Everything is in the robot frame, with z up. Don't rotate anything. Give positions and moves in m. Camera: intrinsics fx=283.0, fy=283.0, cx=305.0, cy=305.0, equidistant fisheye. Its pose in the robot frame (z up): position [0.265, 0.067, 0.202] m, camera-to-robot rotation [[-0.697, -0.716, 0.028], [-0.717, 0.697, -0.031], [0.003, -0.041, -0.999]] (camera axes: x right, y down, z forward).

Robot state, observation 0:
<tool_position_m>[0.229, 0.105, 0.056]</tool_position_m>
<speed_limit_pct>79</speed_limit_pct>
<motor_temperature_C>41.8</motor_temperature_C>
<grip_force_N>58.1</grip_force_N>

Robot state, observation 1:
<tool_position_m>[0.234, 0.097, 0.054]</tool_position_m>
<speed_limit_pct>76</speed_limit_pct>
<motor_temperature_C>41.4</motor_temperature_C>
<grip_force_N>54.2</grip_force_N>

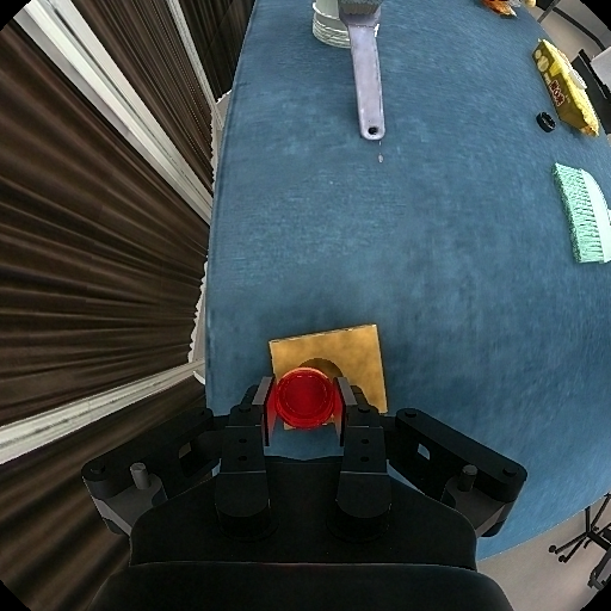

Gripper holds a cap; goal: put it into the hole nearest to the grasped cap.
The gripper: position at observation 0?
[0.229, 0.105, 0.056]

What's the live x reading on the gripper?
0.234 m

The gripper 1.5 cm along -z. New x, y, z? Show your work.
Now at [0.234, 0.097, 0.054]
Move by [0.000, 0.000, -0.015]
x: 0.234 + 0.000 = 0.234
y: 0.097 + 0.000 = 0.097
z: 0.054 - 0.015 = 0.039
So: [0.234, 0.097, 0.039]

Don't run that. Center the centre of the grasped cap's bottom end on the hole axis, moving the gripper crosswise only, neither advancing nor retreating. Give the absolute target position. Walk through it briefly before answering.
Now at [0.234, 0.097, 0.054]
Move by [-0.007, -0.005, 0.000]
x: 0.234 - 0.007 = 0.227
y: 0.097 - 0.005 = 0.092
z: 0.054 + 0.000 = 0.054
So: [0.227, 0.092, 0.054]

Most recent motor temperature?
41.4 C
